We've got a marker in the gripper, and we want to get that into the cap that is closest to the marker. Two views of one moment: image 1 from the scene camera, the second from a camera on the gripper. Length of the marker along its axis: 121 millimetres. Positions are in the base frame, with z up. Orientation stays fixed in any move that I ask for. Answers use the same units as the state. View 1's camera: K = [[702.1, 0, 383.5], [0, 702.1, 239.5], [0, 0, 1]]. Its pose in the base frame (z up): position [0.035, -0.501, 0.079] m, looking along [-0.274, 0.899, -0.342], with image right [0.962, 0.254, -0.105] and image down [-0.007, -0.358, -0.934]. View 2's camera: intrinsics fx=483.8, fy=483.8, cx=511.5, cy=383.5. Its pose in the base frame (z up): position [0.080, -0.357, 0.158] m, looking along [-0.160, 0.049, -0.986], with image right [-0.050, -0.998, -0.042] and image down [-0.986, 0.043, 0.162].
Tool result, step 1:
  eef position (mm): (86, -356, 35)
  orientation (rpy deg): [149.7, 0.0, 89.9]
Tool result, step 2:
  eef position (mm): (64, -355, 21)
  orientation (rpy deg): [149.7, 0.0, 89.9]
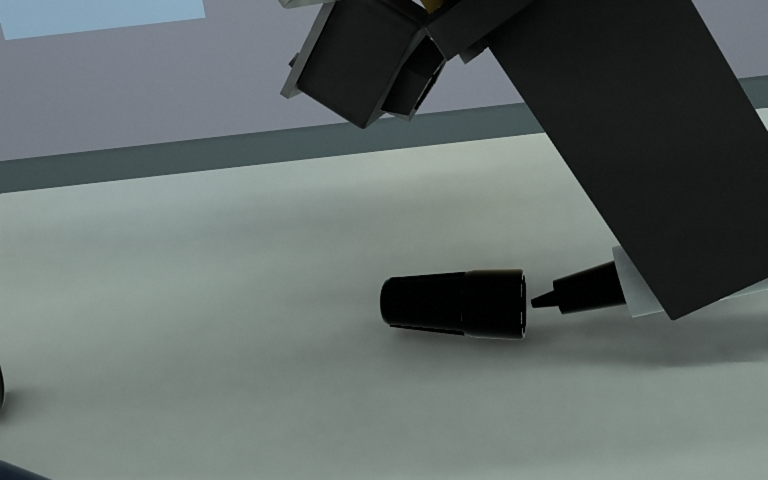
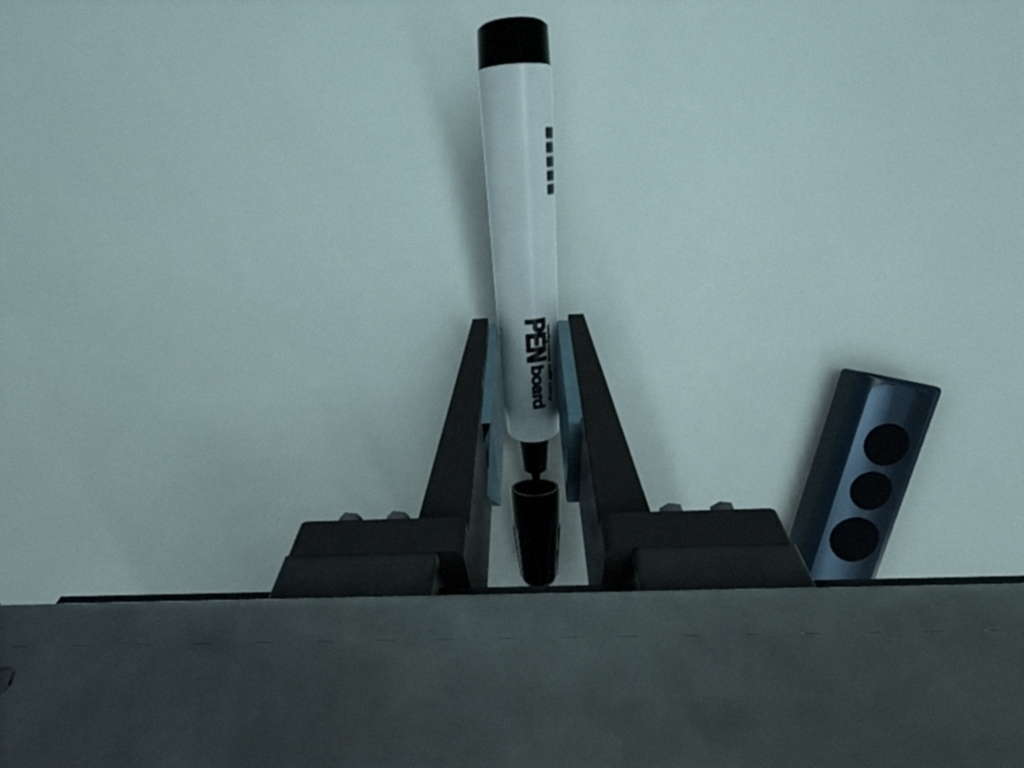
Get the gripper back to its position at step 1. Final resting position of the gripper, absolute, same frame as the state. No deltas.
(86, -356, 35)
